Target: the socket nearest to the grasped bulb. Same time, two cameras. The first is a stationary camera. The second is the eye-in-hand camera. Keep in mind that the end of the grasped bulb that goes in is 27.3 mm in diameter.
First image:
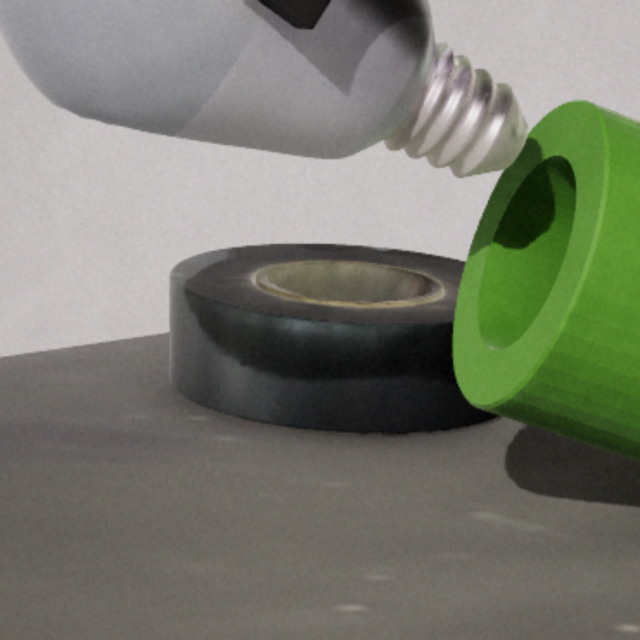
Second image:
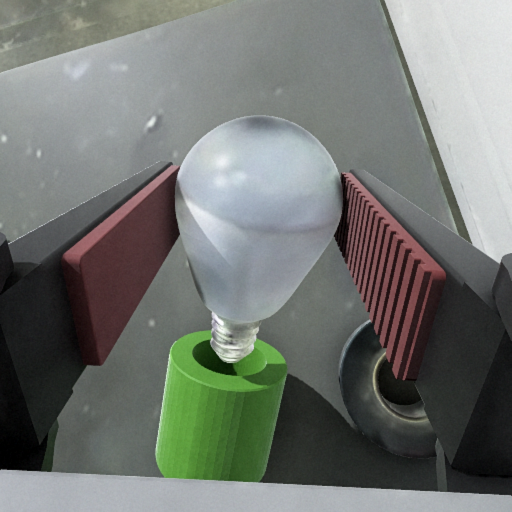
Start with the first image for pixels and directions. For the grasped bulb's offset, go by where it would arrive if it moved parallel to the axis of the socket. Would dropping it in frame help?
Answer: Yes
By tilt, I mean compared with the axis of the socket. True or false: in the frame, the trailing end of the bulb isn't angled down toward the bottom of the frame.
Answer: True
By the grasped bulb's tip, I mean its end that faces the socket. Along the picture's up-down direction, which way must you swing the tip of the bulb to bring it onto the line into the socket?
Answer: Upward
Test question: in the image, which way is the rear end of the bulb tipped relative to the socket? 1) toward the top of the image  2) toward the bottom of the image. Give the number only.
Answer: 1
